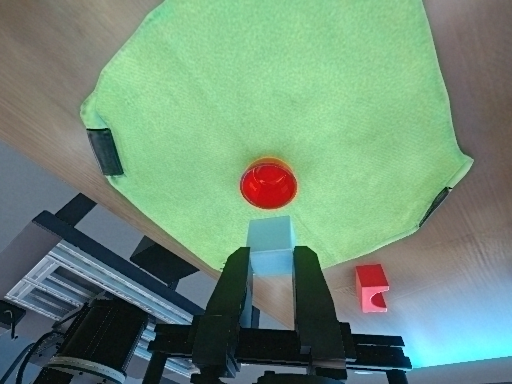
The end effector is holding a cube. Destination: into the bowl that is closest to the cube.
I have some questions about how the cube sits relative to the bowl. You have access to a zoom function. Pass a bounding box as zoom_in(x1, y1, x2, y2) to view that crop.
zoom_in(160, 140, 370, 350)
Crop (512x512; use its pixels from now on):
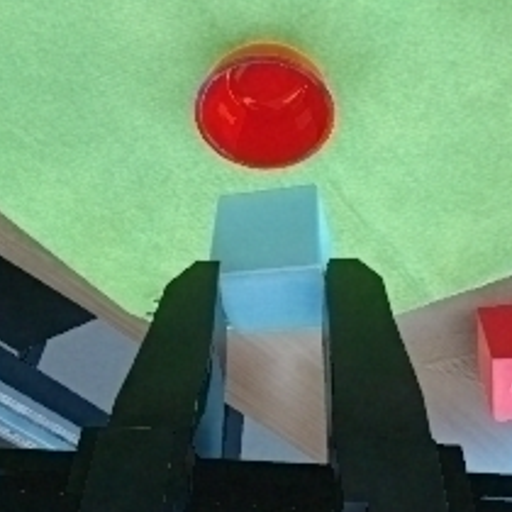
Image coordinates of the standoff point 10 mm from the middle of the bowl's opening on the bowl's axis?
(262, 135)
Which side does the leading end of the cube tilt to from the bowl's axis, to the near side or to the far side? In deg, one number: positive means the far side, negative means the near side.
-3.8
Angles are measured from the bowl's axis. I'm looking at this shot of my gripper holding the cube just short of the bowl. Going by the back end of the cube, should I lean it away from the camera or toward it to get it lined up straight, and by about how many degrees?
Toward the camera, 3.8°
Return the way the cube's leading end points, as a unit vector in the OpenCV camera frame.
[0.08, -0.65, 0.75]
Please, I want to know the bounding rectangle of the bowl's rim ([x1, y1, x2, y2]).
[201, 62, 327, 165]
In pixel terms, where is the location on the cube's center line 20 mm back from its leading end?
(274, 289)
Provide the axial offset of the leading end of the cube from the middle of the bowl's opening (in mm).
54.1 mm
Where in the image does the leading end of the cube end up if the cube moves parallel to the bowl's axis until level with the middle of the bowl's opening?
(282, 97)
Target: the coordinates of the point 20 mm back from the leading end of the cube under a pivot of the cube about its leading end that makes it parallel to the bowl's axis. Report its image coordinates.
(272, 285)
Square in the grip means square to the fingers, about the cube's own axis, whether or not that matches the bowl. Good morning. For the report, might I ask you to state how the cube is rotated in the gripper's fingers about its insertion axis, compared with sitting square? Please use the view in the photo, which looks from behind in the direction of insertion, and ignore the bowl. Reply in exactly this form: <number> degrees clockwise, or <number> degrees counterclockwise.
10.4 degrees counterclockwise
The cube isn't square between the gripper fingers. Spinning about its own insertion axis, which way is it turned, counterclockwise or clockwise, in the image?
counterclockwise
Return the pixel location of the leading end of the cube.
(276, 219)
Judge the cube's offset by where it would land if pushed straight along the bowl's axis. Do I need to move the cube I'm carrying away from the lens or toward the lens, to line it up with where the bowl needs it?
I need to move it away from the lens.
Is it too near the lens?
Yes
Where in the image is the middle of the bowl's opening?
(263, 117)
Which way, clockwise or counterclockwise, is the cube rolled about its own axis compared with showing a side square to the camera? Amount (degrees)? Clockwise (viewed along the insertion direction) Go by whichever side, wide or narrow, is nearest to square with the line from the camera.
counterclockwise, 13.2°
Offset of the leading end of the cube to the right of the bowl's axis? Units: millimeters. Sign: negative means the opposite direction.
5.7
